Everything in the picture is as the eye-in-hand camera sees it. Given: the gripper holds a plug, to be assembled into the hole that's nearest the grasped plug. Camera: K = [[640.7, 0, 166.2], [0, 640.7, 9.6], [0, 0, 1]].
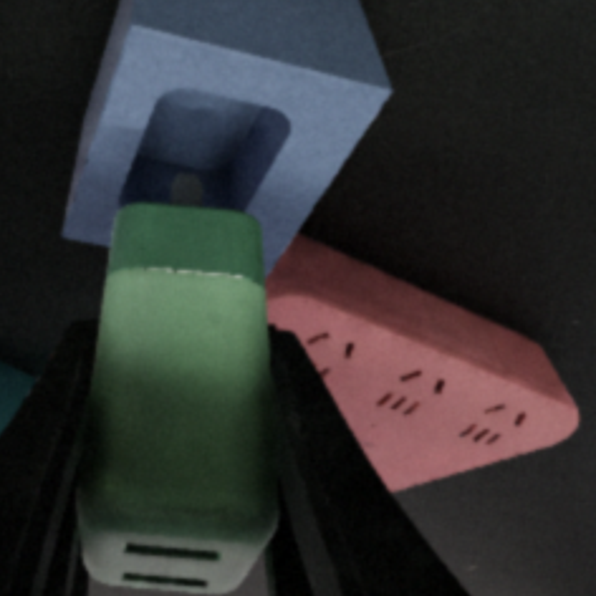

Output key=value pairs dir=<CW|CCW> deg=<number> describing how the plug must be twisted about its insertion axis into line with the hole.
dir=CW deg=13

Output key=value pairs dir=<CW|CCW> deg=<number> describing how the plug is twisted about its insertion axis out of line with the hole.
dir=CCW deg=13

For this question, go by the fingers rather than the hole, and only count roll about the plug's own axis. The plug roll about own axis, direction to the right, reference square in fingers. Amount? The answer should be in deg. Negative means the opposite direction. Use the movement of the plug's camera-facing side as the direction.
1

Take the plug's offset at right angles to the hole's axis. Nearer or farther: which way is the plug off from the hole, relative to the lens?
Nearer

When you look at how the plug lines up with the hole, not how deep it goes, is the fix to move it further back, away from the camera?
Yes

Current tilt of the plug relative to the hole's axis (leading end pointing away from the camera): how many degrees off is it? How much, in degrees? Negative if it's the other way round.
-4

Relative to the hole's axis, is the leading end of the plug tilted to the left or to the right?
right

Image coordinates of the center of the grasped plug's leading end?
(185, 193)

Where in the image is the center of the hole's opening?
(199, 167)

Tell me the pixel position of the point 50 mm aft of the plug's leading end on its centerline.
(172, 473)

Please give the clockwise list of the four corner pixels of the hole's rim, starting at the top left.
(163, 81), (300, 114), (229, 238), (112, 213)

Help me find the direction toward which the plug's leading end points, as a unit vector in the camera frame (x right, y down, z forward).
[0.06, -0.64, 0.77]

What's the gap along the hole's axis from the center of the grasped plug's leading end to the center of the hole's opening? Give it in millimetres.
11 mm

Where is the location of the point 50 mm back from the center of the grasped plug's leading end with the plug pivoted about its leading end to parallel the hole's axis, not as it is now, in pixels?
(181, 464)

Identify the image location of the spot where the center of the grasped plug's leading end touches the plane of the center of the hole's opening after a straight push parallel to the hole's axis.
(185, 152)

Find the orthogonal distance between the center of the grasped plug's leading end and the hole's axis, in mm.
6 mm
